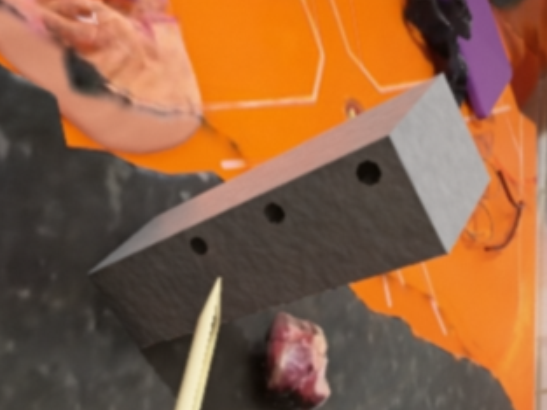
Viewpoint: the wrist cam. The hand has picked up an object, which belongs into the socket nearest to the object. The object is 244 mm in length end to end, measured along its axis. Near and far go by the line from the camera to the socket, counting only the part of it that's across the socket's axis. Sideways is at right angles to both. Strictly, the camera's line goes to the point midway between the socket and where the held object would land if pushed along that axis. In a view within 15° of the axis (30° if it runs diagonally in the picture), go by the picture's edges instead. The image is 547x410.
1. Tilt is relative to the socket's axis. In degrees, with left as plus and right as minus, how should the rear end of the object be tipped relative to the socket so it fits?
+19°
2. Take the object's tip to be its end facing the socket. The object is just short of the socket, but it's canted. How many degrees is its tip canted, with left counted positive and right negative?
+19°
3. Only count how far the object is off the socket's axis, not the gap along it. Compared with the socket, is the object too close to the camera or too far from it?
Too far
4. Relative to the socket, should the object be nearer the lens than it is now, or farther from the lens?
Nearer
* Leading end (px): (219, 278)
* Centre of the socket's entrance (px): (274, 213)
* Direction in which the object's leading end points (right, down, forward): [0.17, -0.71, 0.68]
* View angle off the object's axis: 40 degrees
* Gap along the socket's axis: 29 mm
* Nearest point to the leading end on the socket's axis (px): (221, 269)
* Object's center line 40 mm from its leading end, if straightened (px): (122, 380)
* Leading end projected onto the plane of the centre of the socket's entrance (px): (272, 222)
